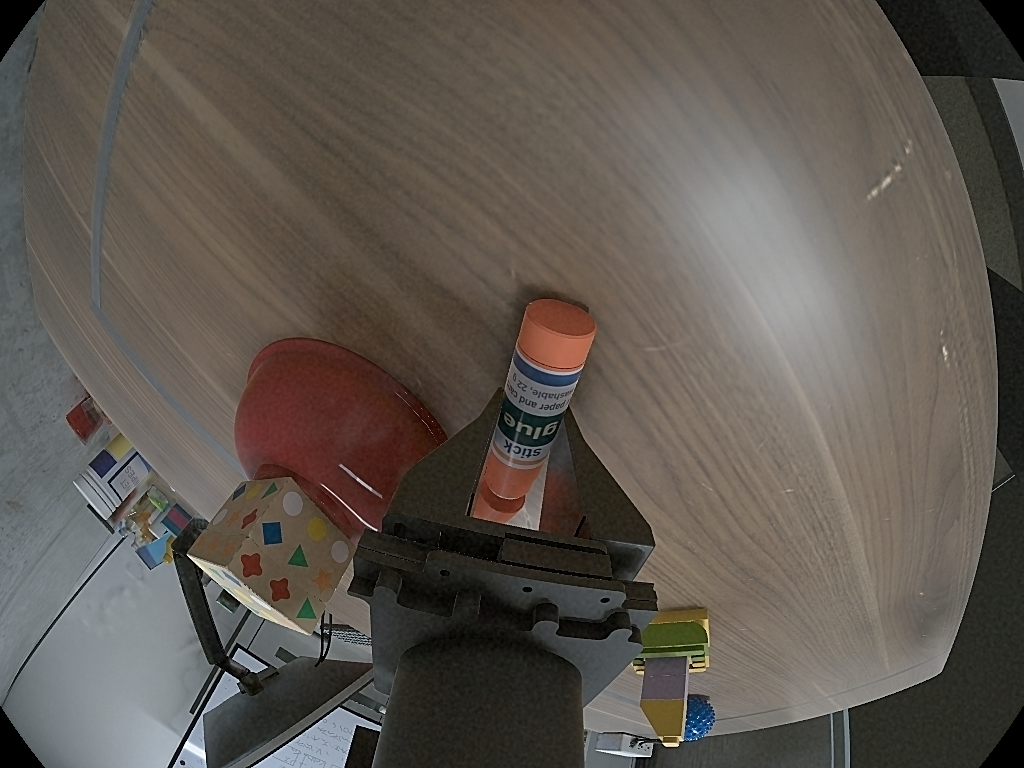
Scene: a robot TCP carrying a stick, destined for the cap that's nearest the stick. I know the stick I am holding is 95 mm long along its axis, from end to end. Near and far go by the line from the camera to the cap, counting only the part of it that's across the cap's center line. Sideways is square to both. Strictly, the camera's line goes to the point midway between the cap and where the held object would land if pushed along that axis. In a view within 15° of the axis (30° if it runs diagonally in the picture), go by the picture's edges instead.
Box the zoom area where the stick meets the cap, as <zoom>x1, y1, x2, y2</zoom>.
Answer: <zoom>490, 380, 700, 590</zoom>
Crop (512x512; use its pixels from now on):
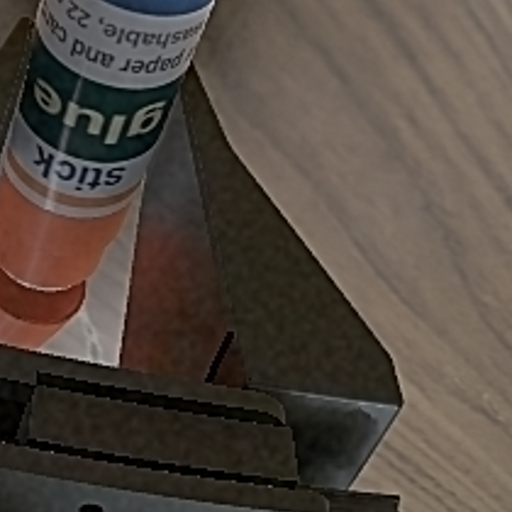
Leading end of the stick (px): (42, 251)
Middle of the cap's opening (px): (31, 269)
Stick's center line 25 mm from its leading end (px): (69, 170)
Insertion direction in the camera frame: [-0.45, 0.65, 0.61]
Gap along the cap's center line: 4.8 mm
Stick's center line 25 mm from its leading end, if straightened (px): (102, 185)
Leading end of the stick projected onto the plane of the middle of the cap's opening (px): (31, 262)
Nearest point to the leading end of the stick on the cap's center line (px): (41, 258)

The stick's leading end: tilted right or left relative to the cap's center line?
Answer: Right

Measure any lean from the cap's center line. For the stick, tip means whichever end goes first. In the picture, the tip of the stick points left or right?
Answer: right

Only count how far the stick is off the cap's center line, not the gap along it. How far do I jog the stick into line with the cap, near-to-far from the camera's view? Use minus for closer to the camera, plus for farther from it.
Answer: -1.5 mm

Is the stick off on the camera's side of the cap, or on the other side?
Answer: the other side
